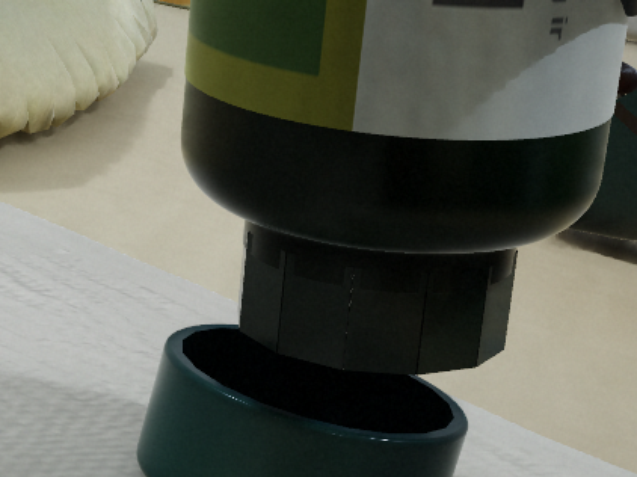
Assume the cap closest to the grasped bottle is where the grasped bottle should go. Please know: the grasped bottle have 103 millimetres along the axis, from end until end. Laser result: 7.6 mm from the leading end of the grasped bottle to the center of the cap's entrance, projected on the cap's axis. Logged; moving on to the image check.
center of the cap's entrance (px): [317, 379]
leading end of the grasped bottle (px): [368, 328]
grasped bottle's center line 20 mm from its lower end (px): [386, 170]
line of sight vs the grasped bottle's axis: 71.9°
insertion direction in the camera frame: [-0.23, 0.92, 0.33]
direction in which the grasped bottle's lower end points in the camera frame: [-0.06, 0.93, 0.36]
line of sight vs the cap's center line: 73.8°
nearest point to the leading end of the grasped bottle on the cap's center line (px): [333, 322]
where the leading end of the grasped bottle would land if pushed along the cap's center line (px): [352, 385]

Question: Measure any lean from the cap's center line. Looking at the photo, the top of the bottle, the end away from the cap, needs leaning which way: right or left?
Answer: right

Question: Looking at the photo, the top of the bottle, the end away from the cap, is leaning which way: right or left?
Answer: left

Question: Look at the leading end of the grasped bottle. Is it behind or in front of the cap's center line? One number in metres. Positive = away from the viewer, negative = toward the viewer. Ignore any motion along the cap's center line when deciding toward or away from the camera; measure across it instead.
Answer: +0.0019

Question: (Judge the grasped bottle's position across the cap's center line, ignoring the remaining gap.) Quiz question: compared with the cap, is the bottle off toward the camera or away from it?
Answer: Away from it

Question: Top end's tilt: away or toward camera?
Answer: toward

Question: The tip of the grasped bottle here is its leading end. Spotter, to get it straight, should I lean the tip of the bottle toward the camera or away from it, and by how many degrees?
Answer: Toward the camera, 3.6°
